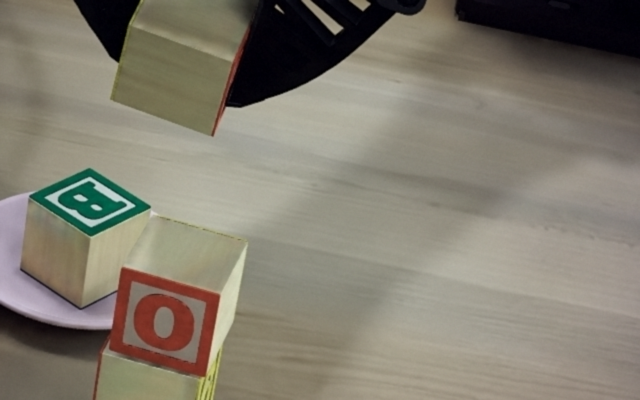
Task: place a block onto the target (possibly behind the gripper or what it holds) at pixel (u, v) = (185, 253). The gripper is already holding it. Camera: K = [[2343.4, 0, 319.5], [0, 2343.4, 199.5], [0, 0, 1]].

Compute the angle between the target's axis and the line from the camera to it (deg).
56

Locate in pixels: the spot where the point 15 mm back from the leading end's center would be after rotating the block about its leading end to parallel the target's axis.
(184, 39)

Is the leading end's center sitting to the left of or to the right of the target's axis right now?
Left

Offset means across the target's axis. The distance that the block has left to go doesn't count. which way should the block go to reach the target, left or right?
right

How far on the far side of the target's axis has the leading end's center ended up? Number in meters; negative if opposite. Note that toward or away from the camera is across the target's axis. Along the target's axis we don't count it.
0.0160

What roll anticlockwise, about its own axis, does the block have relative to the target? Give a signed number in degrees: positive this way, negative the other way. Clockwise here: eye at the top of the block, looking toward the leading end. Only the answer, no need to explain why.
2

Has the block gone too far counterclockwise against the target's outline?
Yes

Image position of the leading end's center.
(176, 86)

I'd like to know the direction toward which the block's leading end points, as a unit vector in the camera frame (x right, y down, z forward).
[-0.24, 0.67, 0.70]

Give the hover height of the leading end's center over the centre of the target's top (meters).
0.0440

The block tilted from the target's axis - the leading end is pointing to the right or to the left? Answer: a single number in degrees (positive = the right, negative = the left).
-5

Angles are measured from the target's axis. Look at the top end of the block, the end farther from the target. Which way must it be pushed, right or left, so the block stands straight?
Left

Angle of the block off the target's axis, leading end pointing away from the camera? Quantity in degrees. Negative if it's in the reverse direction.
13

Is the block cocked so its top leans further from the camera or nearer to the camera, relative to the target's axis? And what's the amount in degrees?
13 degrees nearer

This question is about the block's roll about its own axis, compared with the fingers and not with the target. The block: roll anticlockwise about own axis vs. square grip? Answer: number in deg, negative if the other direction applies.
2

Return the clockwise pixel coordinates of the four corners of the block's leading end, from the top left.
(141, 35), (241, 71), (213, 137), (109, 100)

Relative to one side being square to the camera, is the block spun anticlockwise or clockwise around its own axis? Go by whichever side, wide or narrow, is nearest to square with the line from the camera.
Clockwise
